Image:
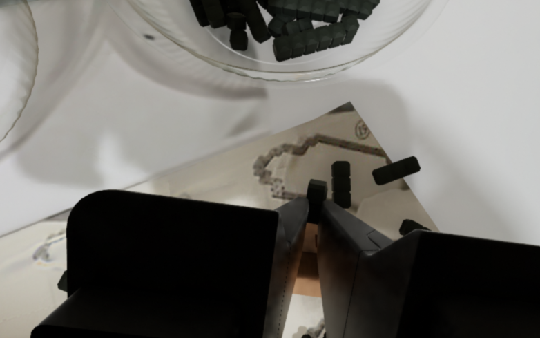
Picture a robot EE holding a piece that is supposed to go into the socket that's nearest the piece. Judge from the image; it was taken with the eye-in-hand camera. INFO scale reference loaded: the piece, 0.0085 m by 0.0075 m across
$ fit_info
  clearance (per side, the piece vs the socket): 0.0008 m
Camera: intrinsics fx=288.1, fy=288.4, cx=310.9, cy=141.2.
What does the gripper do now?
Twist the piece 8 degrees counterclockwise, as seen from its tail end. Shift the piece 6.8 mm right and 1.6 mm to the near side. Then push it straight in.

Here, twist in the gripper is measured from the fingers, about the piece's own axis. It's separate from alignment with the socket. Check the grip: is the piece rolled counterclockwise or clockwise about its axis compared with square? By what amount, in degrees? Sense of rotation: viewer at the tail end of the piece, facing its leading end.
clockwise, 8 degrees

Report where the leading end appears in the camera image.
(312, 220)

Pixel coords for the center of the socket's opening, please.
(326, 242)

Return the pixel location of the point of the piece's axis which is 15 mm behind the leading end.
(318, 184)

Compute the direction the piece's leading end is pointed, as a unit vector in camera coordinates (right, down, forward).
[-0.15, 0.97, 0.18]

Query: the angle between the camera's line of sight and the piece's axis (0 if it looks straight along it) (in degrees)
65 degrees

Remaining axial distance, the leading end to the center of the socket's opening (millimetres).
7.2 mm

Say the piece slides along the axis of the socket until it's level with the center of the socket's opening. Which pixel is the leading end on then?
(310, 236)

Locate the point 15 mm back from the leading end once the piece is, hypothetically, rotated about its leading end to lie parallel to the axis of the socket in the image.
(318, 184)
